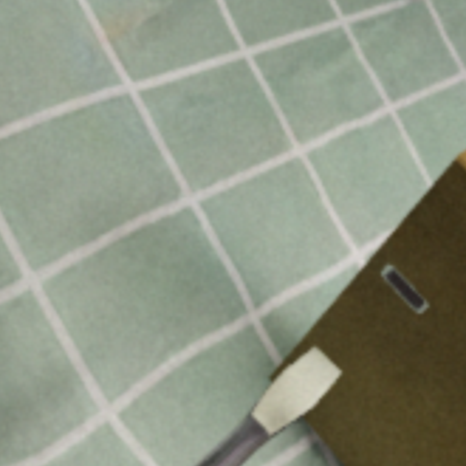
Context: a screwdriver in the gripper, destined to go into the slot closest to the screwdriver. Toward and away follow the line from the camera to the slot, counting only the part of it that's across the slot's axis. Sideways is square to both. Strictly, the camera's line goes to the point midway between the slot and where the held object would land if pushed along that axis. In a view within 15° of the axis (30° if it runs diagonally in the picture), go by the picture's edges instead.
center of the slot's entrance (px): (404, 289)
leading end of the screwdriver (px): (327, 360)
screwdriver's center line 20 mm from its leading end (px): (273, 412)
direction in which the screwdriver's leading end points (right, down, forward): [0.64, -0.40, 0.66]
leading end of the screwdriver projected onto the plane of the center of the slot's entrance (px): (402, 300)
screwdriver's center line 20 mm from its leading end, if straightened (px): (264, 410)
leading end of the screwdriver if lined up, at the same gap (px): (328, 348)

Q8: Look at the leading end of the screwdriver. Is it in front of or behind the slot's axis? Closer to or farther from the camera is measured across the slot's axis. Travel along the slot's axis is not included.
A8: behind

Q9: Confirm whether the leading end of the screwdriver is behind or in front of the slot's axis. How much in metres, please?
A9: behind, 0.003 m

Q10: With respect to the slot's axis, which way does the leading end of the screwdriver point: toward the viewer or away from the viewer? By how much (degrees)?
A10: away, 6°

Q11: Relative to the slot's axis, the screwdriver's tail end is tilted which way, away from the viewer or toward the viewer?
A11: toward

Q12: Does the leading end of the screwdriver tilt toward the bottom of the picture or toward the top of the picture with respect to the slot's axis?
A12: up

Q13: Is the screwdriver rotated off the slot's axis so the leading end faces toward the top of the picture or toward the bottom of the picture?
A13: up
